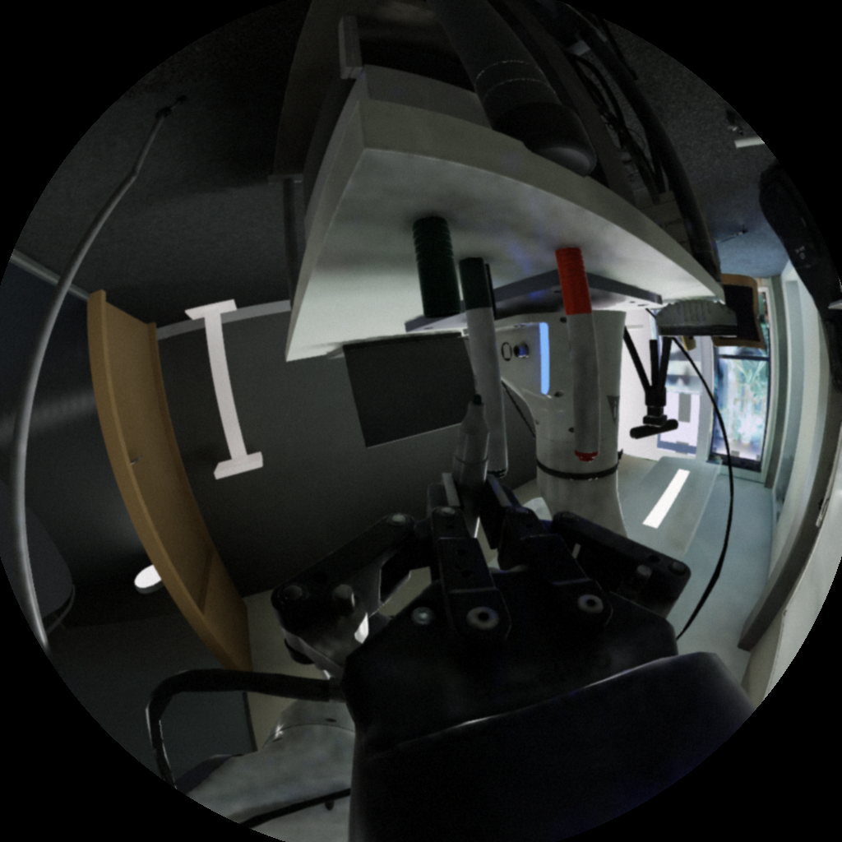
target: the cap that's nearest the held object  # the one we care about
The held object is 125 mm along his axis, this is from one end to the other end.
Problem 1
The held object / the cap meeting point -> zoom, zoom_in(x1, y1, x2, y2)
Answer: zoom_in(360, 270, 580, 490)
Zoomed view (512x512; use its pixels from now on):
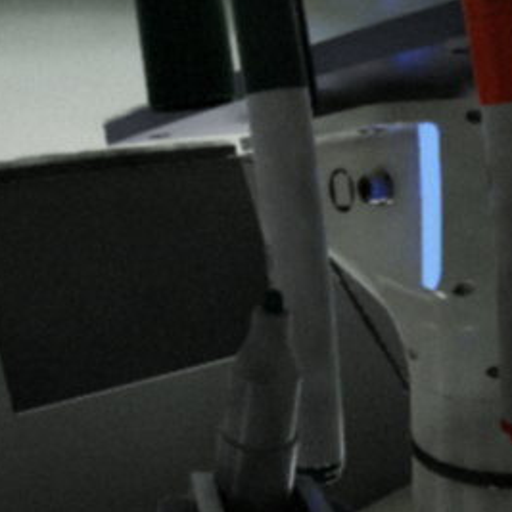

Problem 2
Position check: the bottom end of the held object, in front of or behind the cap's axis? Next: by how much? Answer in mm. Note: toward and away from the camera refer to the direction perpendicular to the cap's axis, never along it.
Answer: Hard to tell from this view: somewhere between 1.0 mm in front and 11.0 mm behind. A closer look or another angle would help.

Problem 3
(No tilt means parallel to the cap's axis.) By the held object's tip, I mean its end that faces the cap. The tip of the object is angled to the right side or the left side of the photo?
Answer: It is angled to the right side.

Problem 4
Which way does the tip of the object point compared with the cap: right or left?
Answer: Right

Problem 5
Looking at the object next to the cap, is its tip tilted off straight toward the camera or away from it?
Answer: Its tip is tilted off toward the camera.

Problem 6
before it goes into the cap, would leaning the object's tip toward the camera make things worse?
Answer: yes

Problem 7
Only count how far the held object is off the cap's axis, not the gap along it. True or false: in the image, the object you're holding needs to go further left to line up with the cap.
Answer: True

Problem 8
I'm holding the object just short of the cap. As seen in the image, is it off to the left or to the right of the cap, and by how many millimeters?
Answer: To the right, 9.7 mm
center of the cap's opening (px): (193, 104)
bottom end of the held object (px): (274, 290)
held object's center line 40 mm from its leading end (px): (255, 472)
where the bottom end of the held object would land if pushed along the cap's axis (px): (247, 98)
